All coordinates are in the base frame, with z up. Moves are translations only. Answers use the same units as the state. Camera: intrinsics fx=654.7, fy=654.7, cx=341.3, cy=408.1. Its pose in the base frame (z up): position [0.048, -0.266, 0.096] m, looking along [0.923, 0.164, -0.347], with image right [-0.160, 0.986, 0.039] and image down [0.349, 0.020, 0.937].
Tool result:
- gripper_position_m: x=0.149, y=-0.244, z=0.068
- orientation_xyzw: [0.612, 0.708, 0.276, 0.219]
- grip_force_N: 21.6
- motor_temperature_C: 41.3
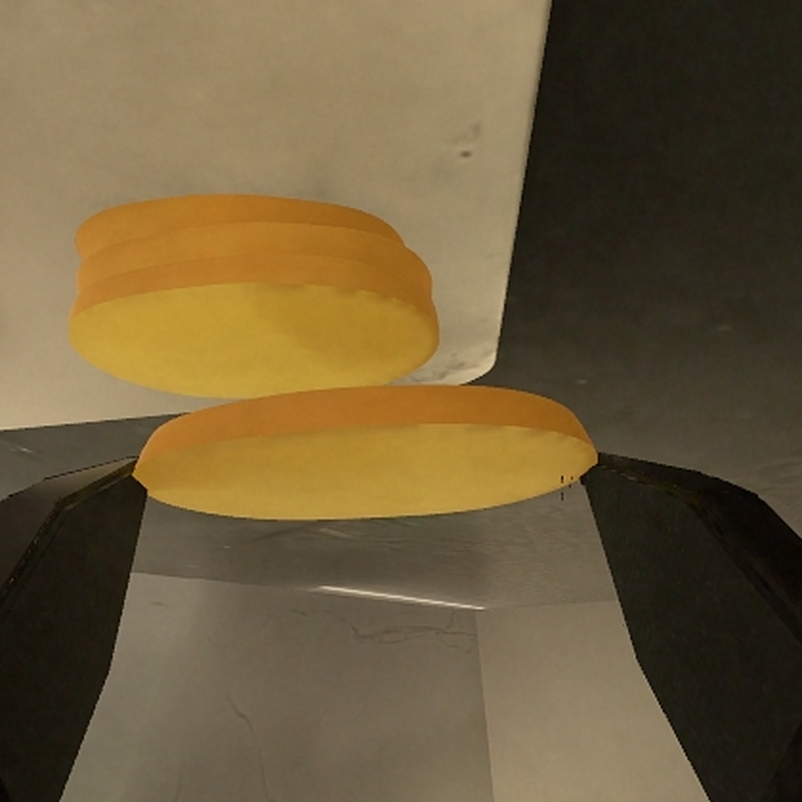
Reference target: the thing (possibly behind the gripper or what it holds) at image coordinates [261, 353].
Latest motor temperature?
41.3 C

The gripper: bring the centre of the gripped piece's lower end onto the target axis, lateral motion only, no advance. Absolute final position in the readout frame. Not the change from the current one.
x=0.169, y=-0.260, z=0.068
